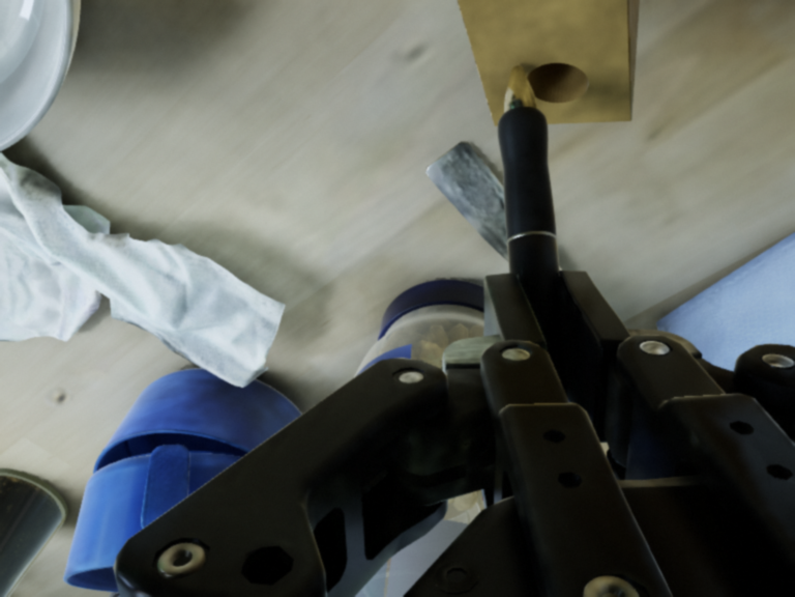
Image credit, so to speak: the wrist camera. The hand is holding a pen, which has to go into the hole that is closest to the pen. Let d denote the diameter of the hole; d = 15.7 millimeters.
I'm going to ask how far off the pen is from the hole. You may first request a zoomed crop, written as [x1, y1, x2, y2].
[360, 0, 650, 290]
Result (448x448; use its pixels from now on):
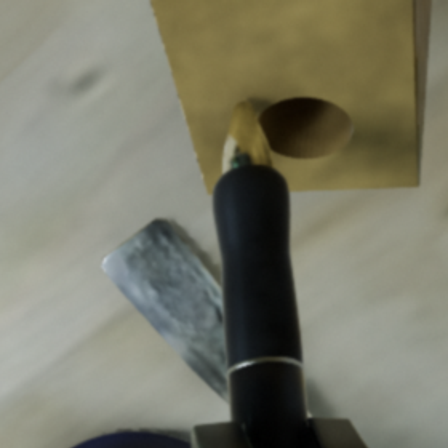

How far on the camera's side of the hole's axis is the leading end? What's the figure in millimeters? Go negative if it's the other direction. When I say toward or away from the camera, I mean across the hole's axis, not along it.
+6

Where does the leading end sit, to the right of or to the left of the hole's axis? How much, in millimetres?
10 mm left

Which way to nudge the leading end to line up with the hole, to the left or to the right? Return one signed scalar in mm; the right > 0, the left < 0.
+10

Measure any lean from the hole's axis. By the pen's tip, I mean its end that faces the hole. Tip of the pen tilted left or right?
Left

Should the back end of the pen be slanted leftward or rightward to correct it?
It should be slanted leftward.

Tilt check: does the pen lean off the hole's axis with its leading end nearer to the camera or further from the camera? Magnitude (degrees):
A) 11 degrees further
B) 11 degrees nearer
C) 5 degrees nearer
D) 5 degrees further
C

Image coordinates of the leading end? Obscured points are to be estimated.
(242, 105)

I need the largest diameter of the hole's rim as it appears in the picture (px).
97

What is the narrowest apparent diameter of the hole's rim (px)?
61

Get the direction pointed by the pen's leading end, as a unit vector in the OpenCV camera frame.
[-0.02, -0.95, 0.30]

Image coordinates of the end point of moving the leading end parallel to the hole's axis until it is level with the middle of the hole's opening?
(243, 99)
